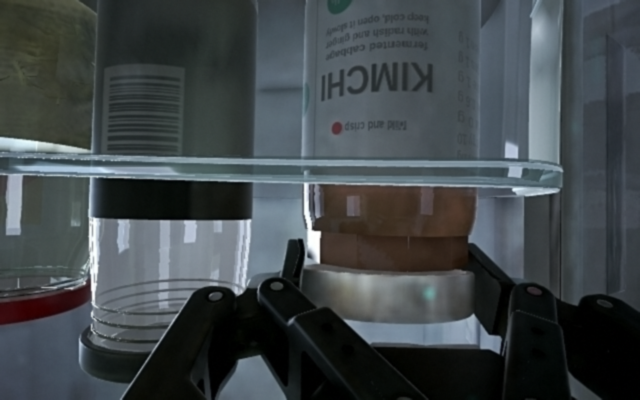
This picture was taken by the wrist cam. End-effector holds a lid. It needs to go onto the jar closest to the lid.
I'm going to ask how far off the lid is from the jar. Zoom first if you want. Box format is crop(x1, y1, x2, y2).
crop(220, 120, 500, 400)
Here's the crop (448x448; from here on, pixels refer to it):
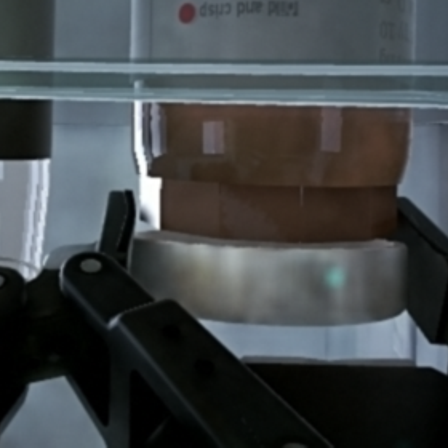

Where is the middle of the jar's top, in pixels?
(262, 221)

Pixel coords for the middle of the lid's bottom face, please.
(259, 237)

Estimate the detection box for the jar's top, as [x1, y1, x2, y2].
[141, 207, 393, 243]

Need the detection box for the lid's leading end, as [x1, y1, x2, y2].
[124, 228, 406, 250]

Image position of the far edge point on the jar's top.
(262, 208)

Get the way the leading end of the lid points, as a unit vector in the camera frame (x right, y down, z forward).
[0.03, -0.99, 0.12]

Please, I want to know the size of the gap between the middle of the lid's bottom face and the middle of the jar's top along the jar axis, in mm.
4.2 mm

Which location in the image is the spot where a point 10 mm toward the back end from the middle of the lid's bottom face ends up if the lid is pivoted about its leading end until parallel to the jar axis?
(258, 273)

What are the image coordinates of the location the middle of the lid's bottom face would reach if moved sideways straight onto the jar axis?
(262, 237)

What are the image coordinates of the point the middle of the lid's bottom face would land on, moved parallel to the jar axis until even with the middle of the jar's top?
(259, 221)

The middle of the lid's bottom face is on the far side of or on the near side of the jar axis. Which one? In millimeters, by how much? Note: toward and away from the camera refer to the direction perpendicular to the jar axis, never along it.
Hard to tell from this view: somewhere between 11.0 mm to the near side and 3.0 mm to the far side. A closer look or another angle would help.

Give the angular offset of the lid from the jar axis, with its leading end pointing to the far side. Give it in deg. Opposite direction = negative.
5

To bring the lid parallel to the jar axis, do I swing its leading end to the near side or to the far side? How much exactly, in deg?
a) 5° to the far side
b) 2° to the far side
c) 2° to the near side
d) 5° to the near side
d
